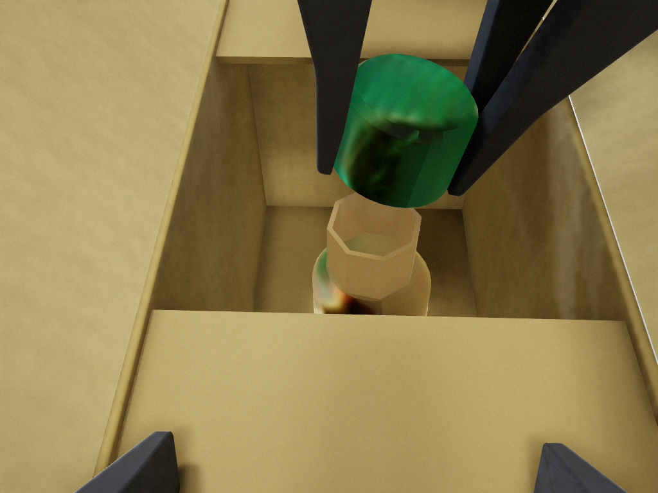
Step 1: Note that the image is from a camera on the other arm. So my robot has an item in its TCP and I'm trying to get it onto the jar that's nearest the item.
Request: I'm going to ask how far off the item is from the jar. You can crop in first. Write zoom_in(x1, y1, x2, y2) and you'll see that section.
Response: zoom_in(230, 60, 490, 320)
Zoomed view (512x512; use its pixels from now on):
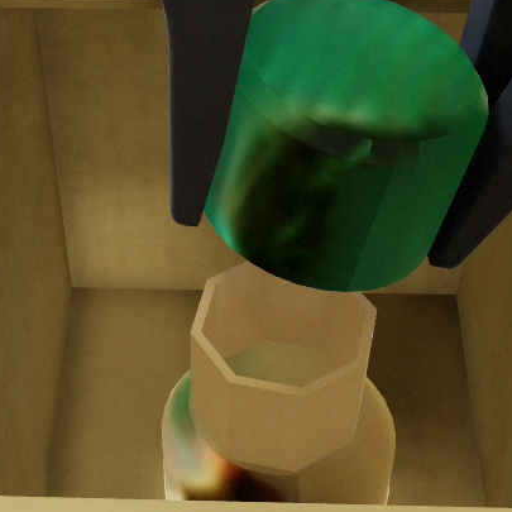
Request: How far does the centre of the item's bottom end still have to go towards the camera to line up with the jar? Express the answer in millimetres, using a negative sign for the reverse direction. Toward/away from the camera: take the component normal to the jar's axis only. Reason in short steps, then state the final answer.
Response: Leading end at [316, 202], jar at [284, 320]
Gap along the axis ≈ 19.0 mm
Pushed straight on, it lands at [307, 298]
Its miss has a component of 23.7 px further from the camera
Scale that way ≈ 5.26 px/mm
Offset = 23.7 / 5.26 = 4.5 mm
So: 4.5
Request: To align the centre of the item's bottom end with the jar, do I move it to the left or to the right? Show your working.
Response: Leading end at [316, 202], jar at [284, 320]
Gap along the axis ≈ 19.0 mm
Pushed straight on, it lands at [307, 298]
Its miss has a component of 21.1 px to the right
Scale that way ≈ 7.02 px/mm
Offset = 21.1 / 7.02 = 3.0 mm
So: Left
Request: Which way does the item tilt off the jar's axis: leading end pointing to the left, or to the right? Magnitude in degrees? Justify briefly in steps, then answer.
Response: Leading end at [316, 202]
20 mm back along its center line: [360, 81]
If it were straight, that would be at [328, 79]
The difference has a component of 32.1 px to the right
At about 8.47 px/mm, that's 32.1 / 8.47 = 3.8 mm
Its back end leans asin(3.8 / 20) = 11° that way, so its leading end points to the left
So: 11° left
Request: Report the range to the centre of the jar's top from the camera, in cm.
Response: 17.2 cm
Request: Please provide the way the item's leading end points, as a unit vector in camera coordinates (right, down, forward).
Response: [-0.18, 0.61, 0.77]
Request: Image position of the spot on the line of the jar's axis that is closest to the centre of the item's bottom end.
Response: [291, 224]
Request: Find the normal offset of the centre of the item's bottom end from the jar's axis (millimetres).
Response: 5.4
